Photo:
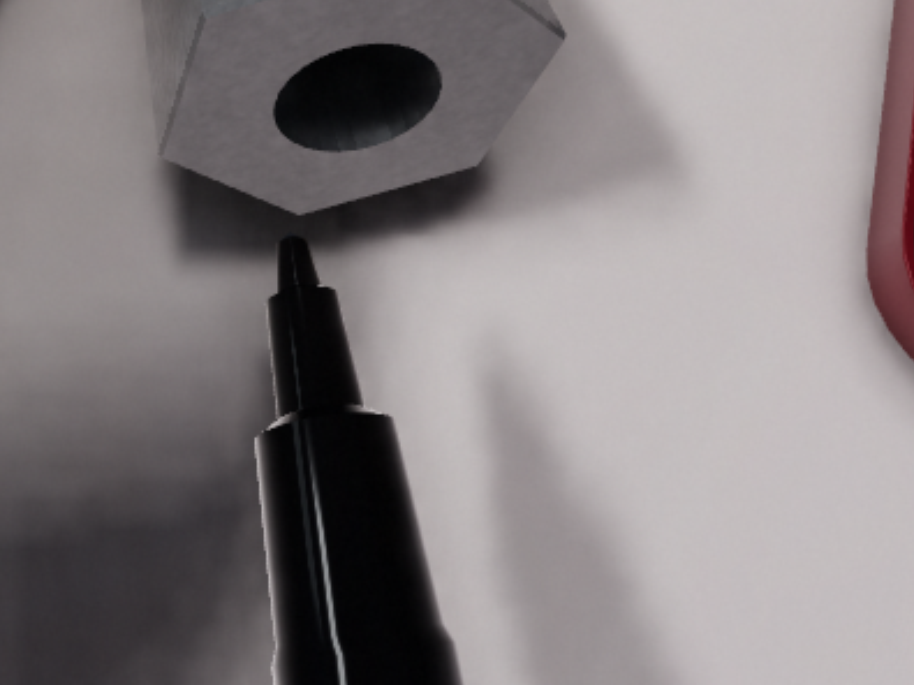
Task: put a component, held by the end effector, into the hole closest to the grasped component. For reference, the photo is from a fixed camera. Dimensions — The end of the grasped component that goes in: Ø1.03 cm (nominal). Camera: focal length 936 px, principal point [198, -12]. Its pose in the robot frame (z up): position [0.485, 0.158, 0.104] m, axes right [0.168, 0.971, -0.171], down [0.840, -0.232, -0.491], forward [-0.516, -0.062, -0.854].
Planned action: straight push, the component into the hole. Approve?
Not yet. Swing the component's tail end 3° right and 7° toward the camera, pivoting on its leading end. Shift the component 0.82 cm right. Then push it straight in.
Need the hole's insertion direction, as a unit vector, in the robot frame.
[-0.97, 0.00, -0.24]
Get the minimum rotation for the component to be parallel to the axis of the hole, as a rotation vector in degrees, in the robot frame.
[-1, -7, 2]
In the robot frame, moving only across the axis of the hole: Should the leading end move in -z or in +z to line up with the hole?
+z
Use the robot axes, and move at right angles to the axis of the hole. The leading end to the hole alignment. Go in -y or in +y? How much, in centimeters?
+y, 0.82 cm
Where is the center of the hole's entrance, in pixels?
[357, 101]
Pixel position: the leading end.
[289, 231]
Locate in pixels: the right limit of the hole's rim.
[442, 80]
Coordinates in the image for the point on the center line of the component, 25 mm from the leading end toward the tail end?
[353, 598]
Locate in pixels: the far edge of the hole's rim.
[367, 148]
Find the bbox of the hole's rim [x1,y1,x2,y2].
[273, 43, 441, 151]
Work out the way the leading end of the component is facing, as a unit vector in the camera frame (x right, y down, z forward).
[-0.11, -0.79, 0.61]
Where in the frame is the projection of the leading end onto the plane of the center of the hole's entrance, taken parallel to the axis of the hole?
[268, 131]
